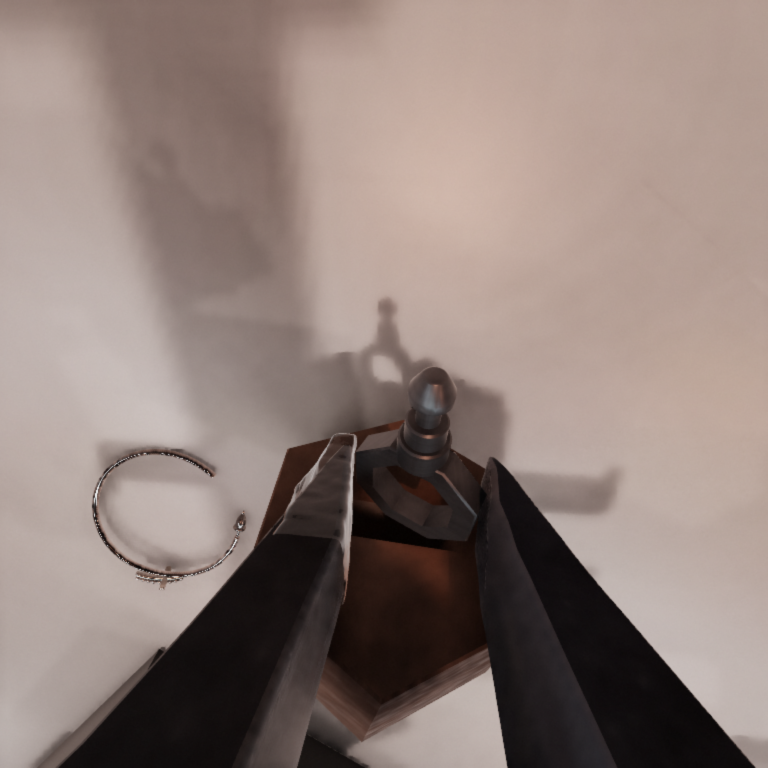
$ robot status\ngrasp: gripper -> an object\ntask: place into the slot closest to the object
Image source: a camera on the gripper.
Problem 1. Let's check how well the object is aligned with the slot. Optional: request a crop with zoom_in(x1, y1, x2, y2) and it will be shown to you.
zoom_in(230, 340, 570, 680)
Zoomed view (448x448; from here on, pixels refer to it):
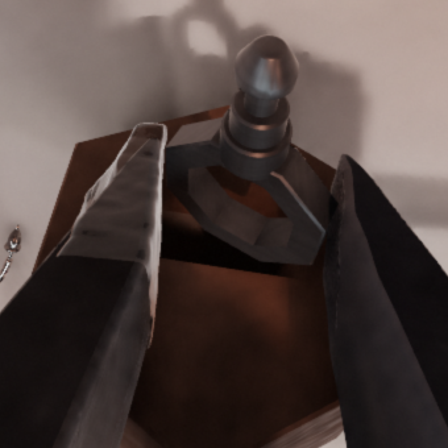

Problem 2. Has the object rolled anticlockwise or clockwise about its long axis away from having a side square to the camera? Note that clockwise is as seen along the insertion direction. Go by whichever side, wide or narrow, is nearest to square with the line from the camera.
Clockwise

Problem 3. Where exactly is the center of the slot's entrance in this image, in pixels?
[218, 241]

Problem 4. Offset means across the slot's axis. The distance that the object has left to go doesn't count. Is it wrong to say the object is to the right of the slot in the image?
No

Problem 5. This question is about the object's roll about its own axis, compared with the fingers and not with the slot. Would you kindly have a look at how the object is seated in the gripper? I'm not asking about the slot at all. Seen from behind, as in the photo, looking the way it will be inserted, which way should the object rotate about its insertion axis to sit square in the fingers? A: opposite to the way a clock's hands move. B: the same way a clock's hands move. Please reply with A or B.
A

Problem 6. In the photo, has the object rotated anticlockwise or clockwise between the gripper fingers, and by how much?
It has rotated 26.5° clockwise between the fingers.

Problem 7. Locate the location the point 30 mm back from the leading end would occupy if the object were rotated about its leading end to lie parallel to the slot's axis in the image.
[291, 74]

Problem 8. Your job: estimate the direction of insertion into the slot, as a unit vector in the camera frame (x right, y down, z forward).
[-0.13, 0.74, 0.66]

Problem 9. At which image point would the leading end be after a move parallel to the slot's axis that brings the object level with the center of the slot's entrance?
[230, 260]

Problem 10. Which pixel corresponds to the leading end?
[239, 233]

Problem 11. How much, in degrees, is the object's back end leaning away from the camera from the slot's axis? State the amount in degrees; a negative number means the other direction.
-6.6

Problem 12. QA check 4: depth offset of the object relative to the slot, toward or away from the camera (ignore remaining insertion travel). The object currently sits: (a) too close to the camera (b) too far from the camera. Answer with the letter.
a

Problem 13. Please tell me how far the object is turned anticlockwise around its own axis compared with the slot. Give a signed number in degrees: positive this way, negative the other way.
-25.0

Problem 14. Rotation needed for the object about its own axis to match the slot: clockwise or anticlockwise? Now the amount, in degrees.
Anticlockwise, 25.0°

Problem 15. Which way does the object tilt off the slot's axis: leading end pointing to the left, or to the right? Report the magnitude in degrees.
Right, 4.3°

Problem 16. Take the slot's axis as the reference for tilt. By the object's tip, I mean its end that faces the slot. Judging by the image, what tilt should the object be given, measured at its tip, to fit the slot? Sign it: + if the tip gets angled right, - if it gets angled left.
-4.3°

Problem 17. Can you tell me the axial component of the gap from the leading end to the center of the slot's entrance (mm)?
7.5 mm

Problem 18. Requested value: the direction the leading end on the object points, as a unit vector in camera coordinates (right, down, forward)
[-0.03, 0.69, 0.72]
